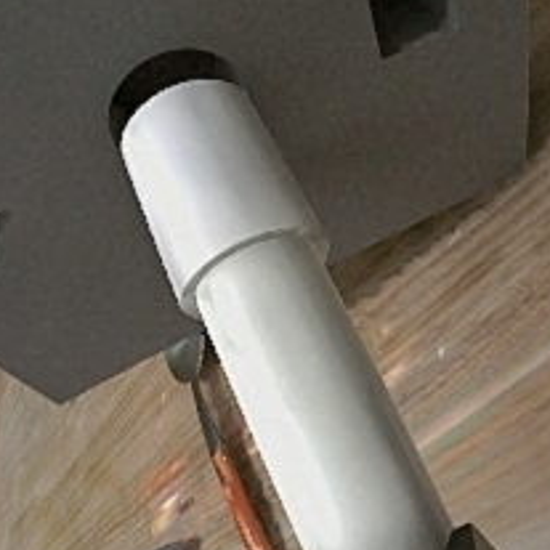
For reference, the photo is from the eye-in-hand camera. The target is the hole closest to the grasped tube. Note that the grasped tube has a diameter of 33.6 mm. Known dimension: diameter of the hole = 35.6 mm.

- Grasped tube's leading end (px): (187, 131)
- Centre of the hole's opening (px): (178, 112)
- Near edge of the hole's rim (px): (152, 56)
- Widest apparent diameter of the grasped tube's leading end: 138 px
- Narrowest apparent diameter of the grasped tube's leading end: 89 px
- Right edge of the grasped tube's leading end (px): (250, 103)
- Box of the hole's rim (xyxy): [107, 48, 246, 169]
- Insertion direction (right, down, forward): [-0.35, -0.78, 0.51]
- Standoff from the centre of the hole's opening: 0.63 cm
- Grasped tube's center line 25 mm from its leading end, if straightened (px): (216, 192)
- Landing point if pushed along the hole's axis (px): (182, 119)
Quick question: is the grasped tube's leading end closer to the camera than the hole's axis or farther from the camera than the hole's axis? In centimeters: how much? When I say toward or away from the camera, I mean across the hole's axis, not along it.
0.23 cm farther
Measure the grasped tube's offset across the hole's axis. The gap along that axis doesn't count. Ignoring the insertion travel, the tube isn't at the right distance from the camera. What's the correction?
Bring it closer to the camera.
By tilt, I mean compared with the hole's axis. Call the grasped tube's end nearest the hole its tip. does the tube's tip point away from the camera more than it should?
no
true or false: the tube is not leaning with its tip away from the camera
true
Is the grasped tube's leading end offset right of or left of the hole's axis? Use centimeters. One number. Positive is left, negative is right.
-0.01
